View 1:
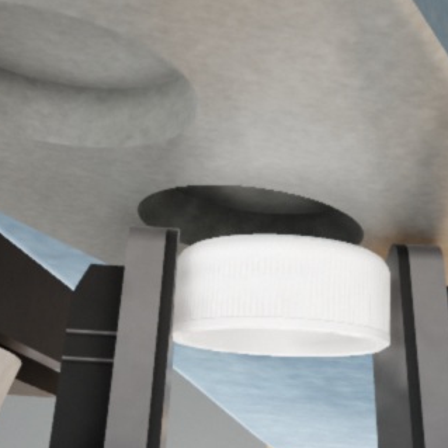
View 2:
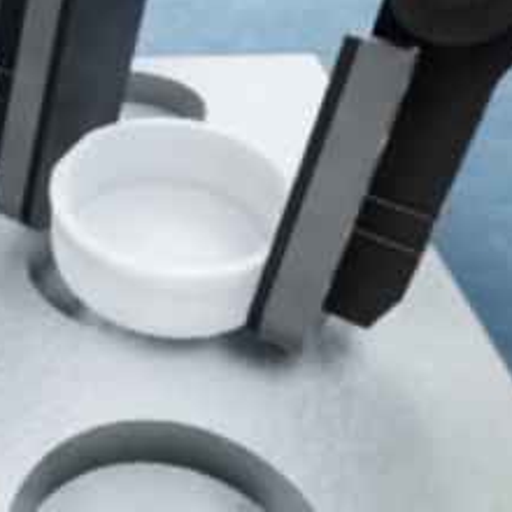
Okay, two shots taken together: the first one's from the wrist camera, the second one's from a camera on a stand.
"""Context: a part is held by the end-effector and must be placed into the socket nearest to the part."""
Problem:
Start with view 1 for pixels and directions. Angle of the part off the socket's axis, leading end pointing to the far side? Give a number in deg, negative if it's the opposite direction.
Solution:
-4
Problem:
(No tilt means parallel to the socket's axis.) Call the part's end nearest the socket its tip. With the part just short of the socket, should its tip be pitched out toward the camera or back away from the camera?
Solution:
Back away from the camera
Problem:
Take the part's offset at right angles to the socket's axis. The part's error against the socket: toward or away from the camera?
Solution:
Away
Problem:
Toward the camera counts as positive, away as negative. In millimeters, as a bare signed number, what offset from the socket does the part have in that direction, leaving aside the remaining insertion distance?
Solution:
-2.0
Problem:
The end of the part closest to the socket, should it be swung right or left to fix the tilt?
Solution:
It should be swung right.
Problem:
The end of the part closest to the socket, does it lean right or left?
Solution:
It leans left.
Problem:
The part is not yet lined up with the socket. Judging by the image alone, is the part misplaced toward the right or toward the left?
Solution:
Toward the right
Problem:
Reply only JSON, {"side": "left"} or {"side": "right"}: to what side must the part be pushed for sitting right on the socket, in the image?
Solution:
{"side": "left"}
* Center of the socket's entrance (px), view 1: (251, 226)
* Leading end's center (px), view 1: (283, 255)
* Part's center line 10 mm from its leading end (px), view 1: (281, 321)
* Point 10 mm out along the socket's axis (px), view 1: (243, 291)
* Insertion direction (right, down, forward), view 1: [0.09, -0.97, 0.24]
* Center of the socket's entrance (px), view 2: (136, 255)
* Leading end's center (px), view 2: (164, 257)
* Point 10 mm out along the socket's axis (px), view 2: (138, 201)
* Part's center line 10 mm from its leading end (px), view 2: (170, 204)
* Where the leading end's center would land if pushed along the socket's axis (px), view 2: (163, 275)
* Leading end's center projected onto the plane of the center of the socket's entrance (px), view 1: (286, 234)
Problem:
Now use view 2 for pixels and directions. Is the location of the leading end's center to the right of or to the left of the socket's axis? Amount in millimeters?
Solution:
Right, 4.1 mm
